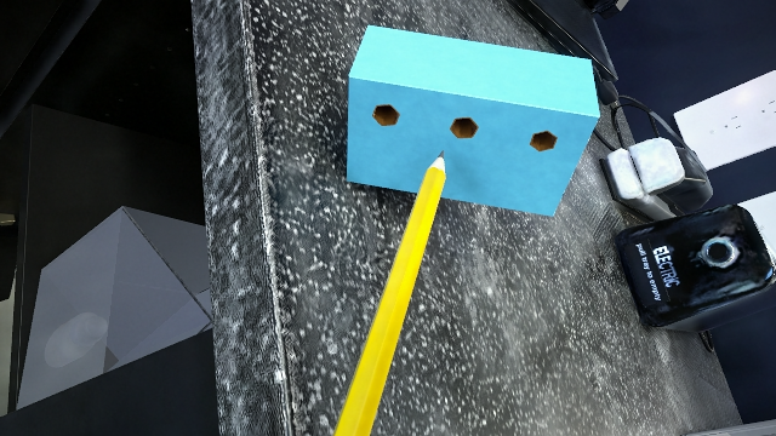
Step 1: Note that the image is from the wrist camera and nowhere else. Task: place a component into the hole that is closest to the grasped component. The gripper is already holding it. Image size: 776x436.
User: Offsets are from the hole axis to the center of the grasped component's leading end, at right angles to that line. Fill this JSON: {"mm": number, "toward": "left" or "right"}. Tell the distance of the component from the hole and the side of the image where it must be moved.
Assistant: {"mm": 6.1, "toward": "right"}
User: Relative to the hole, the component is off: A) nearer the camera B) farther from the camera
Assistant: B
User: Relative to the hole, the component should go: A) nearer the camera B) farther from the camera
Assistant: A
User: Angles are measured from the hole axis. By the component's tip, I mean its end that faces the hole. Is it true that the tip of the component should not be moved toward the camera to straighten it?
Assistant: No
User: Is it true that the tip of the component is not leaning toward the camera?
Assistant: Yes
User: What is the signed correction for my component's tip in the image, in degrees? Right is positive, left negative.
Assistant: -5°
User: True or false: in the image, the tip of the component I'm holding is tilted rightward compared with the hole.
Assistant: True
